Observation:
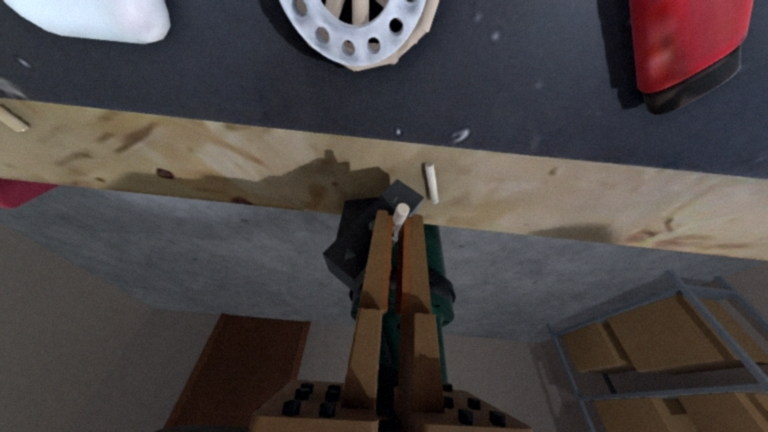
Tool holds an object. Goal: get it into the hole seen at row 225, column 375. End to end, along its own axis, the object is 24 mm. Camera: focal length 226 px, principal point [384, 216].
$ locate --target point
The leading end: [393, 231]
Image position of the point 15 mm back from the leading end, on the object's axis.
[399, 218]
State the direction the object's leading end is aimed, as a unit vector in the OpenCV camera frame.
[-0.11, 0.41, 0.90]
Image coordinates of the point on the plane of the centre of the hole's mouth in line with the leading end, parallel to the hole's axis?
[393, 232]
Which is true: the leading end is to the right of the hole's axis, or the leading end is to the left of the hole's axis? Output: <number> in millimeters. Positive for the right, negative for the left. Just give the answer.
+8
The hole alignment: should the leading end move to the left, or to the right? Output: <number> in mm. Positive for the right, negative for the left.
-8
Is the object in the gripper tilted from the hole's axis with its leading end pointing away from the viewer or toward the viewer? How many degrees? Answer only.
4° away
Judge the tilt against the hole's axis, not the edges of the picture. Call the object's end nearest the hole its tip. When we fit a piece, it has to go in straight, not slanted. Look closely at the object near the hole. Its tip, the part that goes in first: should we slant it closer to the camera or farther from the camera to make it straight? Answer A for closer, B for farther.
A
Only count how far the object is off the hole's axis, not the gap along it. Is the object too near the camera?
Yes
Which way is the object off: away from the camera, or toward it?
toward
